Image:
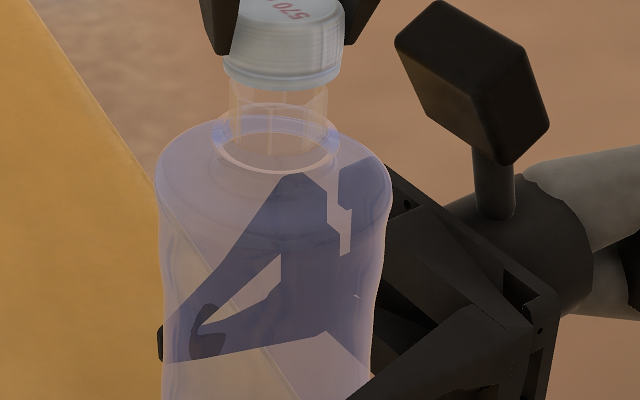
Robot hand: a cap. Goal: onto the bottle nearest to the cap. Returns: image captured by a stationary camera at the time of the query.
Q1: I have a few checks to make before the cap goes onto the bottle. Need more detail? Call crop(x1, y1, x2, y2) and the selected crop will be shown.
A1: crop(180, 0, 390, 210)
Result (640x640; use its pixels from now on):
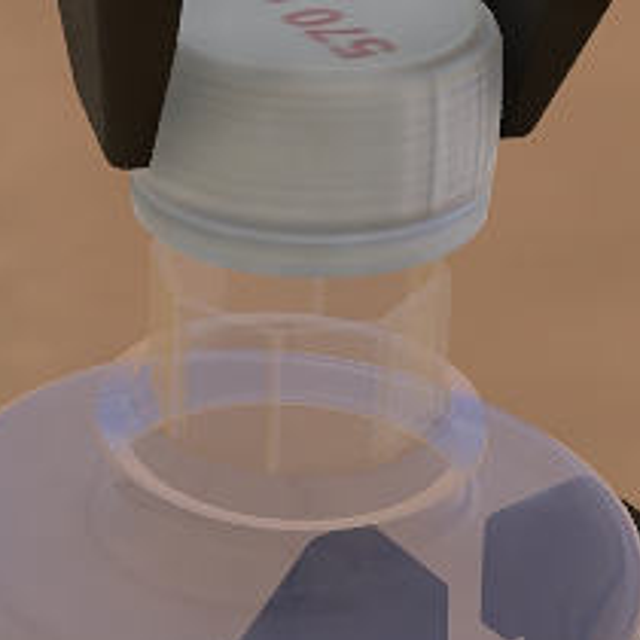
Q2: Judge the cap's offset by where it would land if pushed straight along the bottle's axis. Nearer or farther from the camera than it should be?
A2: nearer
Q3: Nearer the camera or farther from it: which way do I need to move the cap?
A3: Farther from it.
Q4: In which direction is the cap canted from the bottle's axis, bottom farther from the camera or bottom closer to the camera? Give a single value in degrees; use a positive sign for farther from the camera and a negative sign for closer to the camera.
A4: -7
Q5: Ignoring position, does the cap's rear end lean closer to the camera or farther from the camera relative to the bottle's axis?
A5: farther
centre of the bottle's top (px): [299, 258]
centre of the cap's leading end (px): [310, 208]
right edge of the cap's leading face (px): [488, 212]
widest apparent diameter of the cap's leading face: 356 px
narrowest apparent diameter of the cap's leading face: 139 px
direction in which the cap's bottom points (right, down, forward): [-0.03, 0.87, 0.48]
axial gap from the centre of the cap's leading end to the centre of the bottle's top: 6 mm
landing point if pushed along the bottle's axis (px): [307, 267]
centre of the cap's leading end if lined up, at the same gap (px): [302, 198]
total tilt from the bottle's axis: 7°
